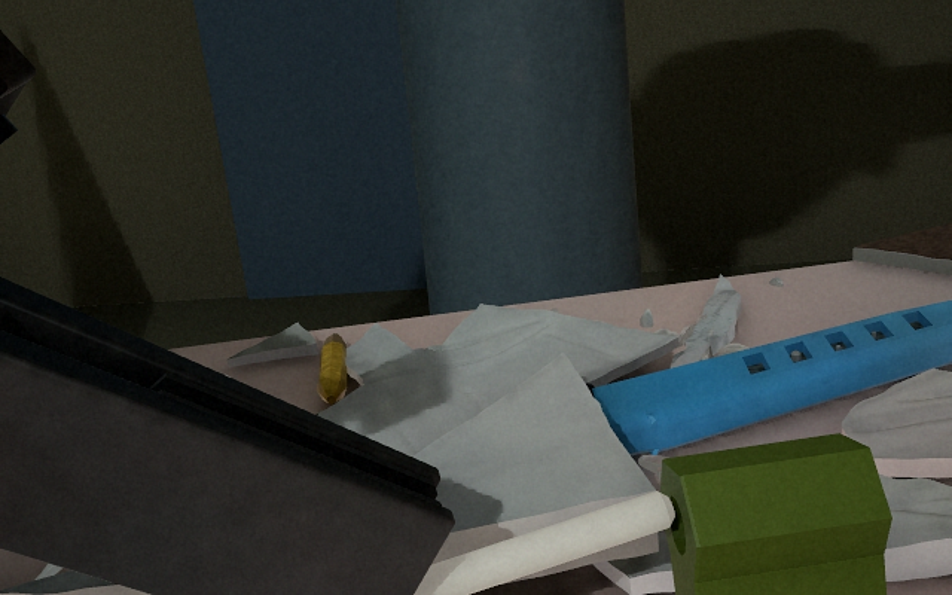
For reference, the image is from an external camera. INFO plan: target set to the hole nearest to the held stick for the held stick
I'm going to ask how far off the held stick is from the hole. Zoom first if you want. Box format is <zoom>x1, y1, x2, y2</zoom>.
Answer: <zoom>470, 335, 730, 595</zoom>
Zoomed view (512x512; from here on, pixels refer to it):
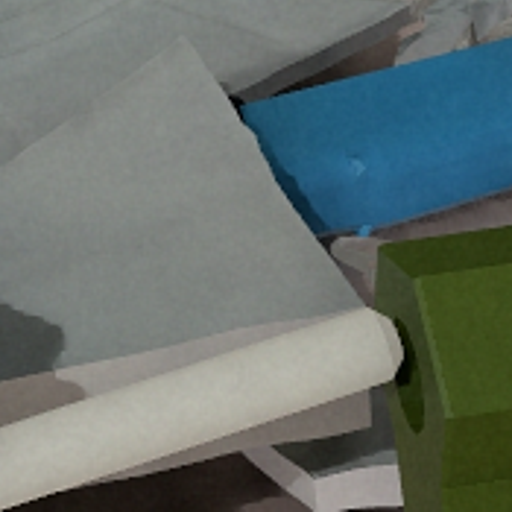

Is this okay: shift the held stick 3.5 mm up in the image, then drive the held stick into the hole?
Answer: Not yet. That move goes the wrong way. Tilt the held stick's rear end 9° up in the image, pivoting on its leading end. Shift the held stick 3.5 mm down in the image. Then push it straight in.
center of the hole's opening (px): [406, 375]
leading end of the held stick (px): [394, 338]
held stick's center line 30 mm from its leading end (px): [88, 439]
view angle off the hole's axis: 77°
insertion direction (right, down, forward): [0.99, -0.13, 0.07]
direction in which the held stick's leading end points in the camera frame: [0.95, -0.29, 0.09]

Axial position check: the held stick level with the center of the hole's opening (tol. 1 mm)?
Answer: yes
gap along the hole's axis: 0.6 mm
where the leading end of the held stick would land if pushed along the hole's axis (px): [400, 337]
